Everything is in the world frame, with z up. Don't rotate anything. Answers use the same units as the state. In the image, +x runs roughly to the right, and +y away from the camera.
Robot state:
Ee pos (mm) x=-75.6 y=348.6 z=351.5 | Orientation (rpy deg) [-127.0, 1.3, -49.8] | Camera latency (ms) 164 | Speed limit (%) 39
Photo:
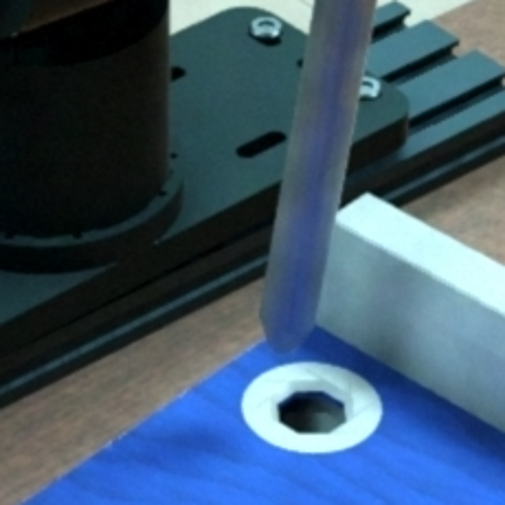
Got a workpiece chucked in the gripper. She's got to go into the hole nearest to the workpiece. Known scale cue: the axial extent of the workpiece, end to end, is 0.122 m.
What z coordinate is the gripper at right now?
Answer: 351.5

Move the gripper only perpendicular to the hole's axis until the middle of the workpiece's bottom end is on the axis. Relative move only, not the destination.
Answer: x=3.9 y=3.3 z=0.0
